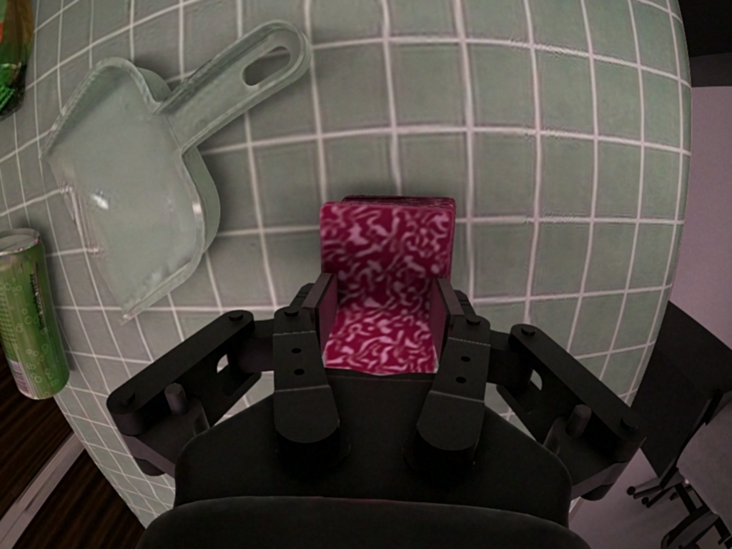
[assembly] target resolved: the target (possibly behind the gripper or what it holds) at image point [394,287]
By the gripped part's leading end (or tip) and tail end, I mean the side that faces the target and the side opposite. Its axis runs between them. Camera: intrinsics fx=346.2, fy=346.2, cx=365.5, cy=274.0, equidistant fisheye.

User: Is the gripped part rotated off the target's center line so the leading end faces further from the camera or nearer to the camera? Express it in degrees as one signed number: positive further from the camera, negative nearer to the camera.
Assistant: -1
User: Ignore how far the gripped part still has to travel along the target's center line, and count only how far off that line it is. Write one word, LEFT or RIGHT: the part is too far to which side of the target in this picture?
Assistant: LEFT
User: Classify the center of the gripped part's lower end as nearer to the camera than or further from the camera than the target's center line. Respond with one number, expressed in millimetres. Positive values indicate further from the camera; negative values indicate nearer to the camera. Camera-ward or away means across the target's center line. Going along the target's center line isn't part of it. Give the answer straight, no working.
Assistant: -3
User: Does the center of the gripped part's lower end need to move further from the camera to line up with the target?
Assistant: Yes
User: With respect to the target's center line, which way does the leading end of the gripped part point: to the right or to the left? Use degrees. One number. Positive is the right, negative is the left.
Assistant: 1
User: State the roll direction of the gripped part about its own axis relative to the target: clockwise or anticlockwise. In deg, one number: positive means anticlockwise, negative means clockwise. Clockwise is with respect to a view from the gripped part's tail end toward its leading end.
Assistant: -1
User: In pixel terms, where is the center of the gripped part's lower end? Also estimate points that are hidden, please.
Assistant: [384, 297]
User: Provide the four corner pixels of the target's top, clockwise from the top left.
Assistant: [338, 201], [456, 204], [440, 357], [342, 355]
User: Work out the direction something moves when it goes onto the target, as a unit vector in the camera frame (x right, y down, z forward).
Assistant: [0.05, -0.37, 0.93]
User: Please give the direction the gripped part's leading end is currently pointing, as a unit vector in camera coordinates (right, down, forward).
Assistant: [0.06, -0.39, 0.92]
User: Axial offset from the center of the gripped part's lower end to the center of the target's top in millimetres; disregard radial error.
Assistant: 19 mm
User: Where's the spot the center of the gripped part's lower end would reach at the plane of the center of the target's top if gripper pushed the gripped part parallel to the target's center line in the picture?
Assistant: [384, 281]
